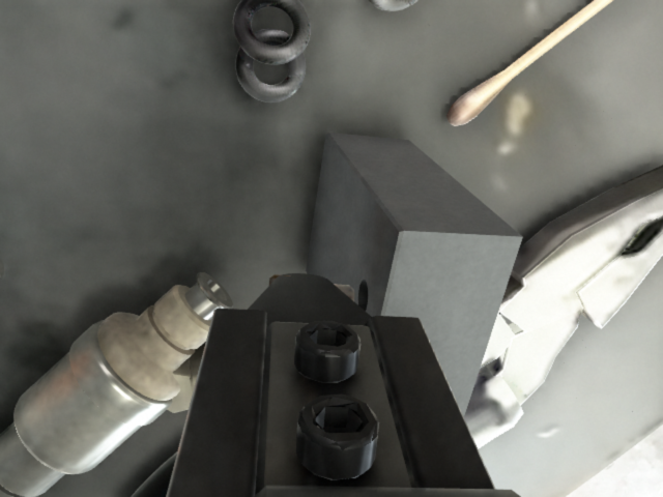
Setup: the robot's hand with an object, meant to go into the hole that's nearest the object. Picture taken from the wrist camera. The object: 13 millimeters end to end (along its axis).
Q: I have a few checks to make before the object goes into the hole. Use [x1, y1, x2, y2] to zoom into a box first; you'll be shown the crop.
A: [330, 250, 440, 360]
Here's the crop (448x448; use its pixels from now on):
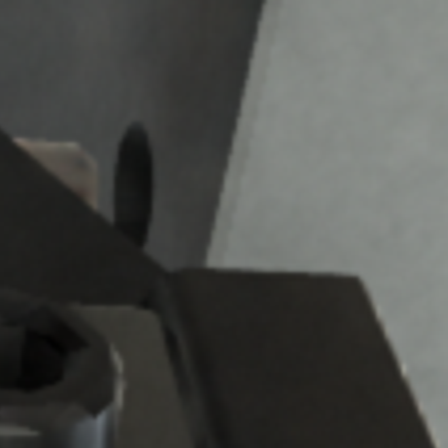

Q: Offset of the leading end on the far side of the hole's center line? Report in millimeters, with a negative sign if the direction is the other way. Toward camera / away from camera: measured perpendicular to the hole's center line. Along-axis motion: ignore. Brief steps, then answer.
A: Leading end at [95, 196], hole at [132, 191]
Gap along the axis ≈ 2.8 mm
Pushed straight in, it lands at [164, 197]
Its miss has a component of 32.0 px toward the camera
Scale that way ≈ 7.96 px/mm
Offset = 32.0 / 7.96 = 4.0 mm
=> -4.0

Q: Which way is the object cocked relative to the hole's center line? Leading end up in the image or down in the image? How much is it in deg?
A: Down, 1 degree

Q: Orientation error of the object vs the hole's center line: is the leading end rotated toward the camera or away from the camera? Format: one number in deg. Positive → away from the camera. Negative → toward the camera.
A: -12
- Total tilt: 12 degrees
